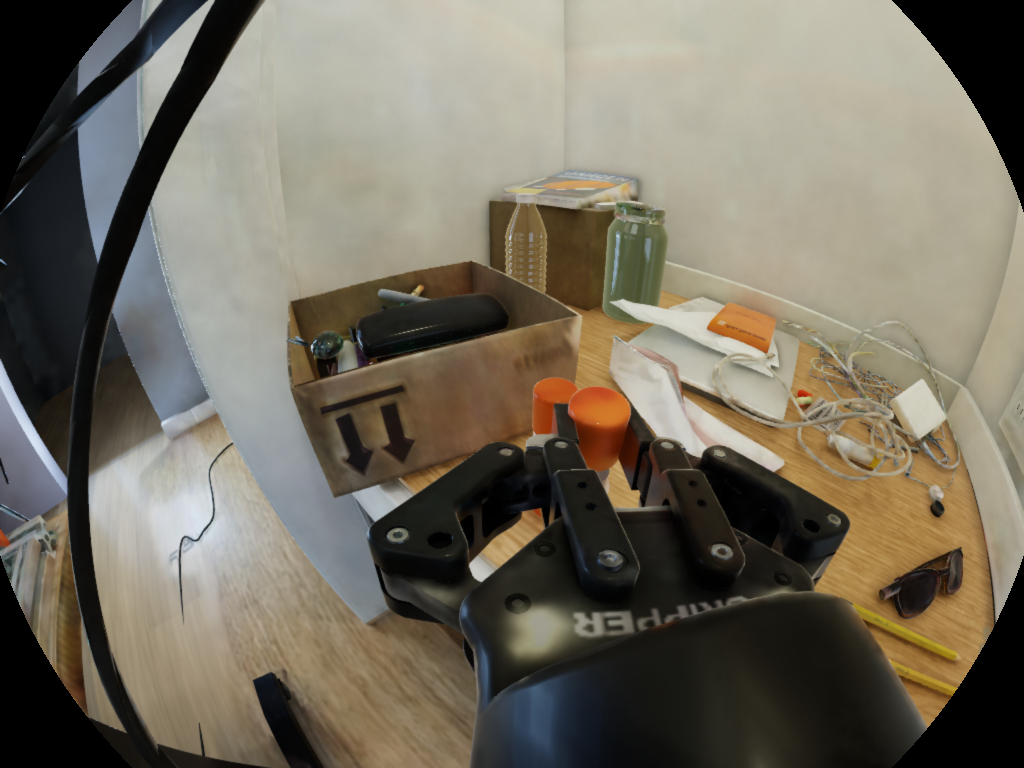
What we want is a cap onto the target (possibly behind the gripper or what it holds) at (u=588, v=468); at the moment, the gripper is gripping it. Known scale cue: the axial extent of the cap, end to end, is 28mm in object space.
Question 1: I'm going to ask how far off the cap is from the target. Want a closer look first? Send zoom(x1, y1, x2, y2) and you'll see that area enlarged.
zoom(530, 390, 690, 550)
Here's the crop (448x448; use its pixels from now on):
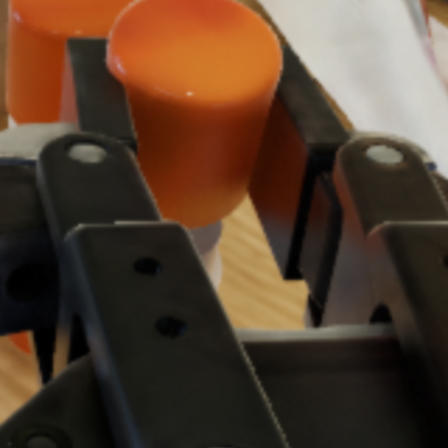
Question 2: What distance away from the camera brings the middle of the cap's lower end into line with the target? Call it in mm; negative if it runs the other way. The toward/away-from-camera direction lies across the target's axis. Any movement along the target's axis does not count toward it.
+4.7
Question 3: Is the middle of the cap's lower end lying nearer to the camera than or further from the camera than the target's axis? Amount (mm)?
nearer, 4.7 mm
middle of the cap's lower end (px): (171, 167)
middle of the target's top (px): (164, 218)
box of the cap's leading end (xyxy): [91, 111, 250, 230]
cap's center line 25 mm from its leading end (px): (196, 54)
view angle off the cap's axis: 43°
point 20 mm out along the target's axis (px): (179, 135)
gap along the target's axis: 16.9 mm
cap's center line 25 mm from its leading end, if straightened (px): (192, 46)
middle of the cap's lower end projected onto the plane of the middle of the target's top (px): (159, 237)
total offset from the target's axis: 4.7 mm
